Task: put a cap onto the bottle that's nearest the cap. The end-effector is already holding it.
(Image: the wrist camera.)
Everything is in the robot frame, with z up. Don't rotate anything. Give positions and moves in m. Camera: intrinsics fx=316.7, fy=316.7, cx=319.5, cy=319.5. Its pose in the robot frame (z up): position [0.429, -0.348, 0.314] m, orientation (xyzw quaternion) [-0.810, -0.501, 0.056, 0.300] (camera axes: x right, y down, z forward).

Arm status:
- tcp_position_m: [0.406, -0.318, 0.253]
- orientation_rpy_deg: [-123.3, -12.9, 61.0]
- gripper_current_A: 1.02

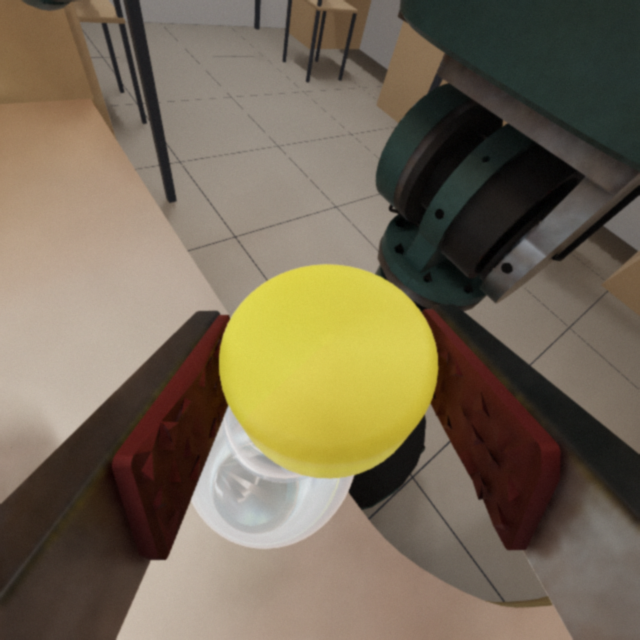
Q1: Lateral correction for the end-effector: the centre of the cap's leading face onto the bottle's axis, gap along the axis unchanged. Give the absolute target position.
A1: [0.402, -0.321, 0.253]
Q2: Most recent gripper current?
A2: 1.02 A
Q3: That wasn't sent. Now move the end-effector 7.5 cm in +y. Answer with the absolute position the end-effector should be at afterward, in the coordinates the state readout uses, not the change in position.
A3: [0.406, -0.243, 0.253]
